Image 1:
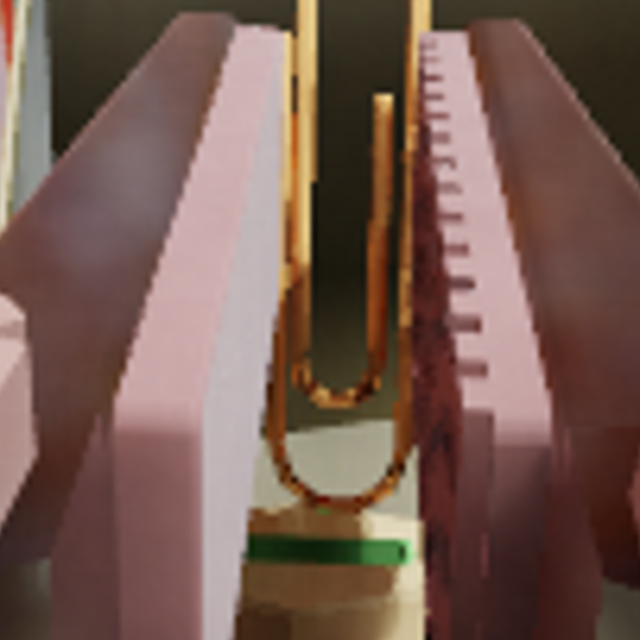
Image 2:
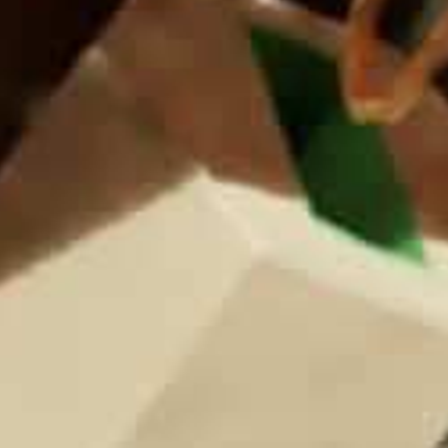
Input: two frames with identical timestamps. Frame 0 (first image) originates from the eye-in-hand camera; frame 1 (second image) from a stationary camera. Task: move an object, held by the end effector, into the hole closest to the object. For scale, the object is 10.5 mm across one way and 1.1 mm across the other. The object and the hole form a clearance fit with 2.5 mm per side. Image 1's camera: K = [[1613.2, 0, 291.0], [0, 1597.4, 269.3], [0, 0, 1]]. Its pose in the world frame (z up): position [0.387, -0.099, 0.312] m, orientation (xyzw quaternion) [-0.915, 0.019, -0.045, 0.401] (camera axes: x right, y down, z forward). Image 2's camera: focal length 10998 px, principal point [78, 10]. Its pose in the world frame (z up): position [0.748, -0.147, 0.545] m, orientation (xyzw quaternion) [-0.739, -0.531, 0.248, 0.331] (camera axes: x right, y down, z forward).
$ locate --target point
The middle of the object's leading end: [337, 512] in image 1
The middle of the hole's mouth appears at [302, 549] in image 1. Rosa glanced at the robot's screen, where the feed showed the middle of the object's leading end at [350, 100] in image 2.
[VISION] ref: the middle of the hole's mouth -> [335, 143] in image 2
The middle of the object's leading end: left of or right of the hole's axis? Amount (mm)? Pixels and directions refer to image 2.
left, 0.6 mm

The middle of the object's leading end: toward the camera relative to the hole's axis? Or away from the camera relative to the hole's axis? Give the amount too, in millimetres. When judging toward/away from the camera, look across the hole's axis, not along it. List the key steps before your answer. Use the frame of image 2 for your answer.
Image 2: leading end at [350, 100], hole at [335, 143]
Image 1: leading end at [337, 512], hole at [302, 549]
Let g be the gap along the axis, d the offset away from image 2's camera, and s the offset to the right in image 2
s ≈ -0.6 mm
In image 2 it looks 1.9 mm out along the axis: 0.91 g + 0.41 d = 1.9
In image 1 it looks 2.4 mm across the axis (right is positive): -0.83 d + 0.55 s = 2.4
Solving: g = 3.6 mm, d = -3.3 mm
Final answer: toward, 3.3 mm

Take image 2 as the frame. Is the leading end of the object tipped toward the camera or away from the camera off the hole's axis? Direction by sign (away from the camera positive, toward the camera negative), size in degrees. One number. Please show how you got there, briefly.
If it were straight, the object would be seen about 66° from end-on
It's seen about 64° from end-on
Its back end leans 66 - 64 = 2° toward the camera, so its leading end points away from the camera
Final answer: 2

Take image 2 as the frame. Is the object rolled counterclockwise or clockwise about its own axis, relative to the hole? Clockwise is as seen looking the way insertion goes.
clockwise

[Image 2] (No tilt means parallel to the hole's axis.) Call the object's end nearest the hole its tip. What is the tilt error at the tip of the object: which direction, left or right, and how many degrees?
Right, 3°

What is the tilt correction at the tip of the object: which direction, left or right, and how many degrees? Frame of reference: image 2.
Left, 3°
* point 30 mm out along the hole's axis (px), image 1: [309, 148]
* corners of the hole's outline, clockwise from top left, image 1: [203, 533], [407, 540], [408, 565], [193, 558]
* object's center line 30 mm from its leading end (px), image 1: [348, 101]
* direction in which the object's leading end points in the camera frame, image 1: [-0.02, 0.98, 0.19]
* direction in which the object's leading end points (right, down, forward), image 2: [-0.48, 0.76, 0.44]
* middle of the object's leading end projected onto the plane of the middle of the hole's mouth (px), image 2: [306, 159]
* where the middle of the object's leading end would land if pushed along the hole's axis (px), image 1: [336, 559]

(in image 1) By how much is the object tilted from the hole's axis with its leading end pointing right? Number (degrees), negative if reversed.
0

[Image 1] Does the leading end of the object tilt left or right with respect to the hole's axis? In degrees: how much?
0 deg
